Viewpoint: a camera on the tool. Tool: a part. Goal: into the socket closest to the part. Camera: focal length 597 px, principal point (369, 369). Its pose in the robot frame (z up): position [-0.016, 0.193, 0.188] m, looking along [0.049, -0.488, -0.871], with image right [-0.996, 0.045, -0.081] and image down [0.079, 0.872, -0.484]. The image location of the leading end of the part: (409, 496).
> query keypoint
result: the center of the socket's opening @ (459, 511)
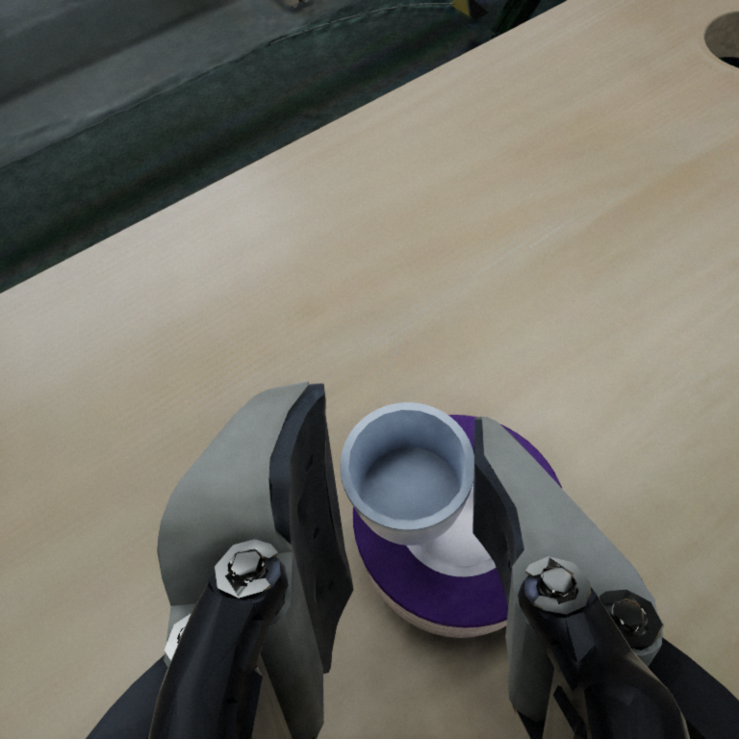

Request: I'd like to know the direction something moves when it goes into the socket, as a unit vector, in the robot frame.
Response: [0.00, 0.00, -1.00]
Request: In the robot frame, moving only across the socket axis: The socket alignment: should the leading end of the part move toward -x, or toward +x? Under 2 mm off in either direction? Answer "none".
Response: -x
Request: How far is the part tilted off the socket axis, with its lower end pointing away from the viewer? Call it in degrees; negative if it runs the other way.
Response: -1
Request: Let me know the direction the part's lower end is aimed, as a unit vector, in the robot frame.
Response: [0.00, 0.02, -1.00]
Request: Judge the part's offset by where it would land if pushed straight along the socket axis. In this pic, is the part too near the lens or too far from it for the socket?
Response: Too near
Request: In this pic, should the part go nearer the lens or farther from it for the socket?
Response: Farther
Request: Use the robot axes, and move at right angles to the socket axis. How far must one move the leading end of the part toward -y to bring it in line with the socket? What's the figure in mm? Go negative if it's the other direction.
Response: -0.4
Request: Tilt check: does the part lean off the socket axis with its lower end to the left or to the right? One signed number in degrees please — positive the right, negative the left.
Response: 0
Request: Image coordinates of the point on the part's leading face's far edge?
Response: (413, 449)
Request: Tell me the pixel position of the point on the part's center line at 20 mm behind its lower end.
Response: (407, 467)
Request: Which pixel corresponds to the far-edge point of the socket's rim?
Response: (460, 461)
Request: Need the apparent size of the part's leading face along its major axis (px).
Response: 100 px
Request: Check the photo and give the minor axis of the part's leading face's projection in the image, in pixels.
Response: 97 px
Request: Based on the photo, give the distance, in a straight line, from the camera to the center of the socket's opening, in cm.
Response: 16.7 cm
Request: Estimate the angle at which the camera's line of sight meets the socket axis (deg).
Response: 16 degrees
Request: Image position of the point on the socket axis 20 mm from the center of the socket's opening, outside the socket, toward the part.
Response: (463, 488)
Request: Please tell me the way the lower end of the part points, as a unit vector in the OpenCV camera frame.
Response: [0.09, 0.50, 0.86]
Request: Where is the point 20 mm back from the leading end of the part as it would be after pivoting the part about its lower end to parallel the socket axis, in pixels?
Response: (407, 468)
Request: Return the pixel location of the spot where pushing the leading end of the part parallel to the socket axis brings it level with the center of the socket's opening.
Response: (411, 513)
